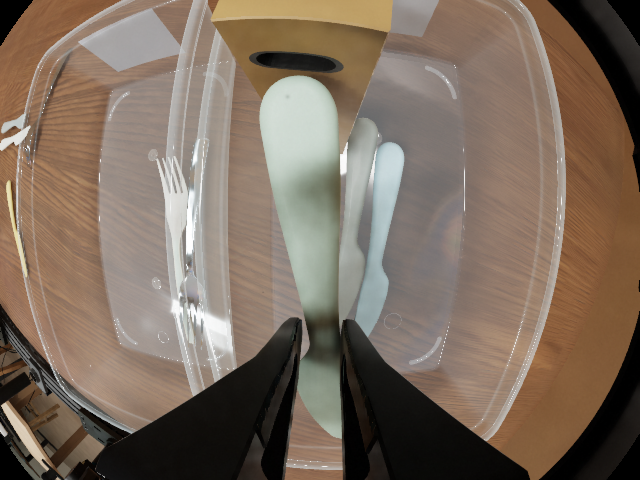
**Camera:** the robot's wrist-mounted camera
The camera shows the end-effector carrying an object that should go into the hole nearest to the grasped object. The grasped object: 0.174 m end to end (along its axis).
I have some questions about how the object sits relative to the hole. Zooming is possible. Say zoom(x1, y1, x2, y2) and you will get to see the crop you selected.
zoom(110, 0, 440, 330)
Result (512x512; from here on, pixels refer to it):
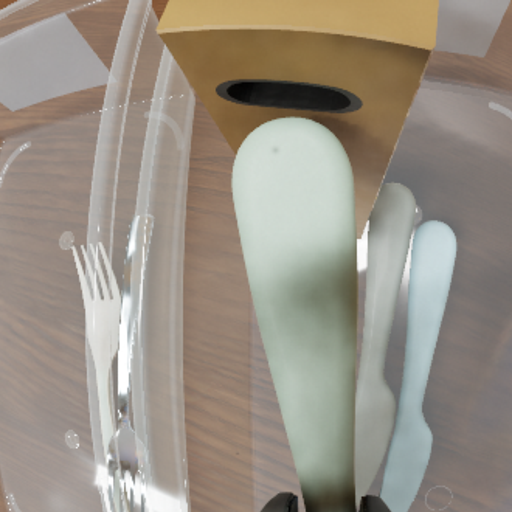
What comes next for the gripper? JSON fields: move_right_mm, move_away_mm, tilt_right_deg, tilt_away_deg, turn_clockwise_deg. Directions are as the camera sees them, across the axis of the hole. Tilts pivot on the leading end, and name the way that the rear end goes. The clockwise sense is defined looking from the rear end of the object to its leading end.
{"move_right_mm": -0.3, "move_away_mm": -2.1, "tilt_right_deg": -17, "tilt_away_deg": -8, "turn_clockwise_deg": 0}
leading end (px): (283, 118)
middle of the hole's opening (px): (287, 95)
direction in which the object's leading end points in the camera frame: [-0.11, -0.94, -0.33]
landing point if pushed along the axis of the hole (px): (287, 101)
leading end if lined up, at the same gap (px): (283, 113)
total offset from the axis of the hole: 2.1 mm
